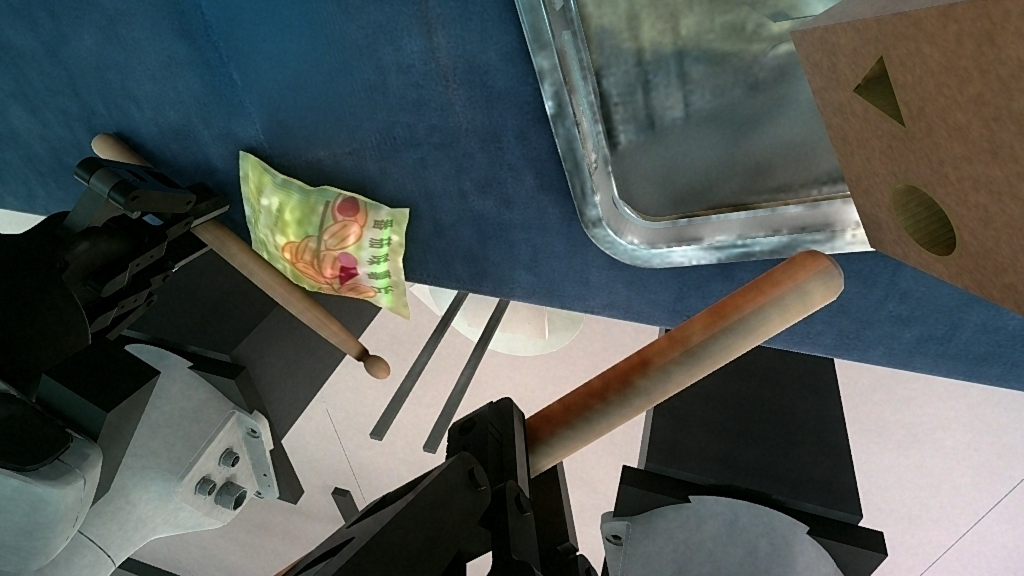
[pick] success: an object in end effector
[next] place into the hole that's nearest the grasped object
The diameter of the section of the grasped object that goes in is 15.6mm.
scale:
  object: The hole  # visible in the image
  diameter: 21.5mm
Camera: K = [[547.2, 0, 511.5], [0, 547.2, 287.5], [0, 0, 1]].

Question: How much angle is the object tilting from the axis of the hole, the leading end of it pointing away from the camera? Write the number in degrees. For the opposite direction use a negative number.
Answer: 0
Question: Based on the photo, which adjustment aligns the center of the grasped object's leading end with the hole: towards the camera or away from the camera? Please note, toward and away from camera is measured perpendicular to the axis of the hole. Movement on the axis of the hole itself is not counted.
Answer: towards
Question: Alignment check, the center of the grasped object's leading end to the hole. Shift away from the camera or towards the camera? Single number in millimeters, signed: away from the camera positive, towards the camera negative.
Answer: -2.3
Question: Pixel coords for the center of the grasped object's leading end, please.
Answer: [833, 265]
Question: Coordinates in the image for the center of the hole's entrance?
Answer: [922, 220]
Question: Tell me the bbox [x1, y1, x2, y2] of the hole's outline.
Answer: [892, 184, 956, 256]
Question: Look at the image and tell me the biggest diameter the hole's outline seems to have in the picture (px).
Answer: 86 px
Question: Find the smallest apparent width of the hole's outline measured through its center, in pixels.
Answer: 42 px
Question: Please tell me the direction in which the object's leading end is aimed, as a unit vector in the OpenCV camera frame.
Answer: [0.83, -0.54, -0.15]
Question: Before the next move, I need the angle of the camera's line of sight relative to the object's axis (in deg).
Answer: 72 degrees
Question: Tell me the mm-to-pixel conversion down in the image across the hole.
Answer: 4.0
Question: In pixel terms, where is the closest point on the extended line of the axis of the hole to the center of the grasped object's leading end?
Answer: [836, 264]
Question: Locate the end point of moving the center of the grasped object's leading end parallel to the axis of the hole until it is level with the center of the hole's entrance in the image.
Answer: [918, 221]
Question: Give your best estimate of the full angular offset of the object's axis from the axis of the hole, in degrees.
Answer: 4 degrees
